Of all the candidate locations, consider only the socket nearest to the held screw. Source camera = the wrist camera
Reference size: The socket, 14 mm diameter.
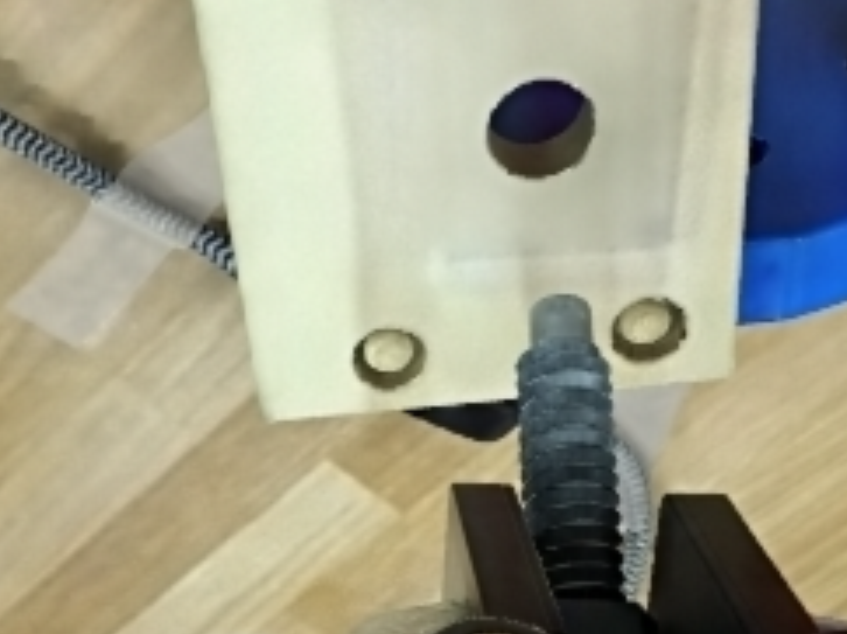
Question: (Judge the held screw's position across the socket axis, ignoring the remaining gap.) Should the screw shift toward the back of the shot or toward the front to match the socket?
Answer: Toward the front

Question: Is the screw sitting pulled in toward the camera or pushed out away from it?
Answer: Pushed out away from the camera, 7.8 mm.

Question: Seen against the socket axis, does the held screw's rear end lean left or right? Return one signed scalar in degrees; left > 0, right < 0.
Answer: 8.8

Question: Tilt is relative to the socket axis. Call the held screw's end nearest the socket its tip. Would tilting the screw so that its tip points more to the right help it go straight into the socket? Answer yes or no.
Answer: no

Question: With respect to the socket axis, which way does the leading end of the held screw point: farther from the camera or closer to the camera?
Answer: closer

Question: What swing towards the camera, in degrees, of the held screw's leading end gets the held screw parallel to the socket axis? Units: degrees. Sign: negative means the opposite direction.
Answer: -23.1
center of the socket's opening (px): (541, 130)
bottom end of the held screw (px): (559, 309)
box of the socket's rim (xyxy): [487, 80, 595, 178]
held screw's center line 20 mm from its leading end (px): (567, 456)
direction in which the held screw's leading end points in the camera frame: [0.03, -0.91, 0.42]
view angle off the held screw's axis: 57.1°
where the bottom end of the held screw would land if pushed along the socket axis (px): (531, 188)
